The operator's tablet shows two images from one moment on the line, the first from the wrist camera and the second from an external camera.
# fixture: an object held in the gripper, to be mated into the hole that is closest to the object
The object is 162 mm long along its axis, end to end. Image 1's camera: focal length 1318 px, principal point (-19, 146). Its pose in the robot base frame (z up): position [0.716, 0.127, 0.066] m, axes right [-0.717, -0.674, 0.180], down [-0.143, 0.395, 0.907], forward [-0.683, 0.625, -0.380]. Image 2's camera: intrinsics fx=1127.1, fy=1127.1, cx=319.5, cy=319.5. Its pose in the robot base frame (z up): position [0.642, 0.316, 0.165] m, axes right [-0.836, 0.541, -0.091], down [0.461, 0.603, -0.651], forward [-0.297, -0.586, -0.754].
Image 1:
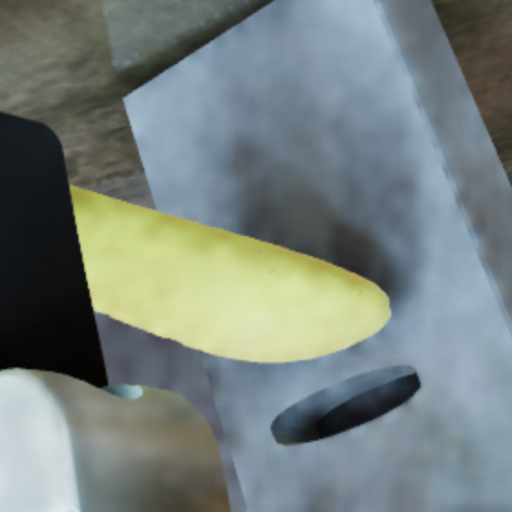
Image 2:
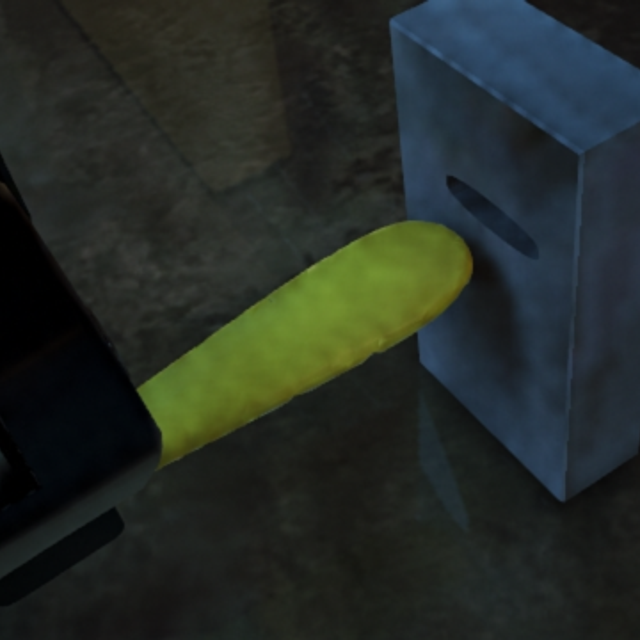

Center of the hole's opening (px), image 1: (342, 406)
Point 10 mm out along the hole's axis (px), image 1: (300, 405)

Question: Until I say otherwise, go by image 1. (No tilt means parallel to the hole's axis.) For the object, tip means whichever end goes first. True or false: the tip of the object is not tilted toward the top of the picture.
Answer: True

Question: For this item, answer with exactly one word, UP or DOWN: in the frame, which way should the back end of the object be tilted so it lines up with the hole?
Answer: DOWN
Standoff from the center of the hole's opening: 2.1 mm
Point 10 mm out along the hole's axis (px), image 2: (439, 244)
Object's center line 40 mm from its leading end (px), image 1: (154, 276)
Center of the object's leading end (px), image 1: (351, 338)
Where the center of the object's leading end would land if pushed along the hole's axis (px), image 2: (469, 231)
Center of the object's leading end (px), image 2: (459, 237)
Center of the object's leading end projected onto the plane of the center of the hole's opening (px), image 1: (360, 338)
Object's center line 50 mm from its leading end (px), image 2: (203, 402)
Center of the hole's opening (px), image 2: (490, 216)

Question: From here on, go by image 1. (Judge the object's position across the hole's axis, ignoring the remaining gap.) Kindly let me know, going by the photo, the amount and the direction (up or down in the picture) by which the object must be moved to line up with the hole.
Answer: Down, 8.9 mm

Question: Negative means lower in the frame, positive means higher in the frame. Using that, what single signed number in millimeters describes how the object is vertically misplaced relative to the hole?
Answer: +8.9 mm

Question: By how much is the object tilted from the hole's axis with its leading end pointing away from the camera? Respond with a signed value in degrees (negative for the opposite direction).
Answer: -2

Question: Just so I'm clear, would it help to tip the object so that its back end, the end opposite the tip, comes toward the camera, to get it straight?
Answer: Yes

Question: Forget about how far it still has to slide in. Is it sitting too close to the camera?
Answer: Yes

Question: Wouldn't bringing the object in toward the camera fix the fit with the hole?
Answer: No
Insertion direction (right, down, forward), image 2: [0.84, -0.46, 0.30]
